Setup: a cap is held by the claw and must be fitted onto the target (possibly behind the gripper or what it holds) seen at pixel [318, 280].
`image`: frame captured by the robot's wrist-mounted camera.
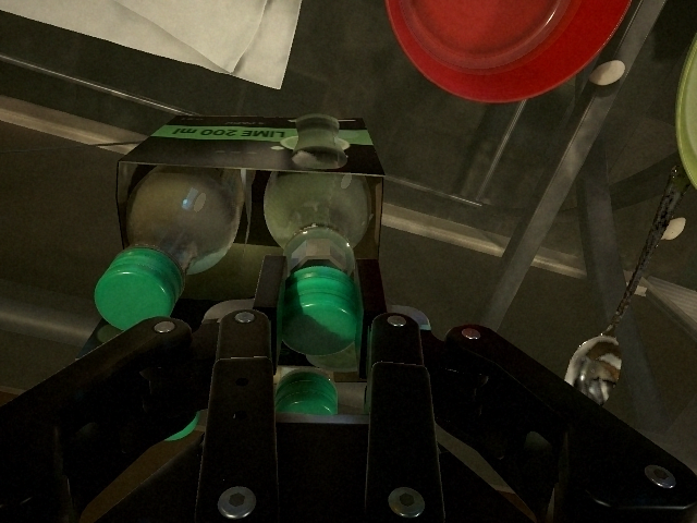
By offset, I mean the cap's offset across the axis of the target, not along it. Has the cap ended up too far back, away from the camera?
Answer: Yes
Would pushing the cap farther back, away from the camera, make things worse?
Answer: Yes
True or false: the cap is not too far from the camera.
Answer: False
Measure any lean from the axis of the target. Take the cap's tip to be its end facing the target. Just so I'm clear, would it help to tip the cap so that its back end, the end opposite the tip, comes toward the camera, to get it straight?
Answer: Yes
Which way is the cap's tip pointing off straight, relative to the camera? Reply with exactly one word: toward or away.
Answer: toward
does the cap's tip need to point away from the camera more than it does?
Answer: yes
